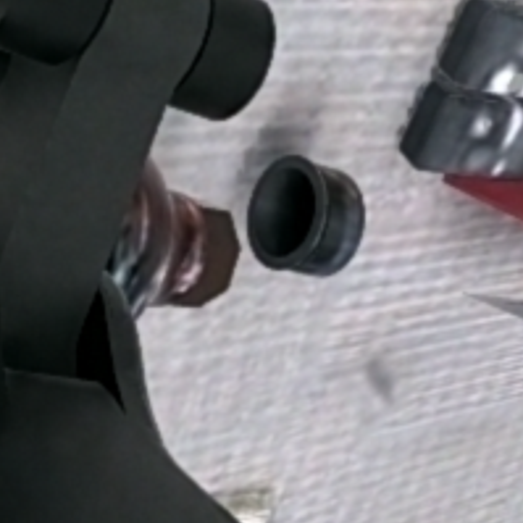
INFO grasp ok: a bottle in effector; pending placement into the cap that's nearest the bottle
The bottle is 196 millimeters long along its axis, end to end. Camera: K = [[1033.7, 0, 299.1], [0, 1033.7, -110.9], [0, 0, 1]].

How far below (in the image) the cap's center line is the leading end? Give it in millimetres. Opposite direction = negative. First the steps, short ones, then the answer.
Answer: Leading end at (201, 253), cap at (284, 211)
Gap along the axis ≈ 32.2 mm
Pushed straight in, it lands at (294, 273)
Its miss has a component of 57.9 px toward the bottom of the picture
Scale that way ≈ 3.9 px/mm
Offset = 57.9 / 3.9 = 14.8 mm
=> 14.8

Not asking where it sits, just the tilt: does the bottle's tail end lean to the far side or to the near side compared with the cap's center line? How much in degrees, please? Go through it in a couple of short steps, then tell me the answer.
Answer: If it were straight, the bottle would be seen about 52° from end-on
It's seen about 43° from end-on
Its tail end leans 52 - 43 = 9° to the near side, so its leading end points to the far side
=> Near side, 9°

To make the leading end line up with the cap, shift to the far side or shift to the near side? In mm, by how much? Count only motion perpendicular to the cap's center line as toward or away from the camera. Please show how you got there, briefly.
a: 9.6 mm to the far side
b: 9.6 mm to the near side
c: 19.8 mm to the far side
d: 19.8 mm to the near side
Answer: Leading end at (201, 253), cap at (284, 211)
Gap along the axis ≈ 32.2 mm
Pushed straight in, it lands at (294, 273)
Its miss has a component of 24.1 px to the near side
Scale that way ≈ 2.52 px/mm
Offset = 24.1 / 2.52 = 9.6 mm
=> a

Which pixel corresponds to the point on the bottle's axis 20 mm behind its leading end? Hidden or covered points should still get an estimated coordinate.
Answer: (144, 245)

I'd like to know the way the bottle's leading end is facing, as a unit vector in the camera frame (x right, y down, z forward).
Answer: [0.60, 0.35, 0.72]

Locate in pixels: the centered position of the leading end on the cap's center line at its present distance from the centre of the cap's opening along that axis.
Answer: (194, 187)

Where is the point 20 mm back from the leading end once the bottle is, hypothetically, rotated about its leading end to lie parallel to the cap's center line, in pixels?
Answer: (136, 238)
